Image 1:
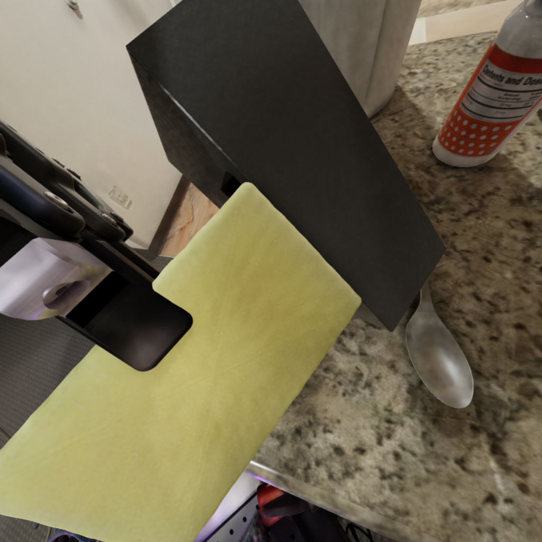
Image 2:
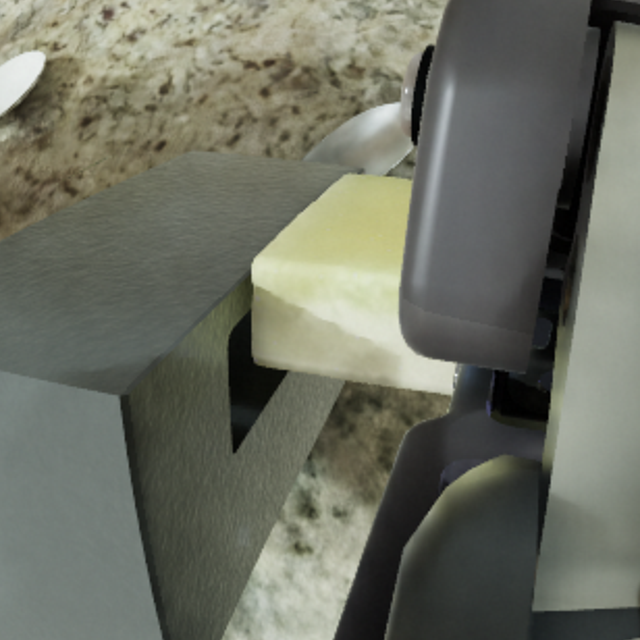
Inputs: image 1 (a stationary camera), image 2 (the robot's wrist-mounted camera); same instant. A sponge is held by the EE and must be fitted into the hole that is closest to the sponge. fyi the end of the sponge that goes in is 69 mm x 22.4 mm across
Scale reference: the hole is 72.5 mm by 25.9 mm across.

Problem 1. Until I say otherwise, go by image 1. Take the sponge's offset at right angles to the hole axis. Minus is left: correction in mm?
-10.7 mm
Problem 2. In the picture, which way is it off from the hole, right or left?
right
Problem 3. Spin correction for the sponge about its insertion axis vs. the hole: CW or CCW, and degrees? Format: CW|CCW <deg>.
CW 2
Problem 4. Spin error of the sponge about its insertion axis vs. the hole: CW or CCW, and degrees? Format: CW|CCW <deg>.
CCW 2
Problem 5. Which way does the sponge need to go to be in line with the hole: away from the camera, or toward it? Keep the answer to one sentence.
It needs to go away from the camera.
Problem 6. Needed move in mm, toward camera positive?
-11.2 mm
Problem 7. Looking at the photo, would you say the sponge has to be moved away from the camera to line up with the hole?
Yes
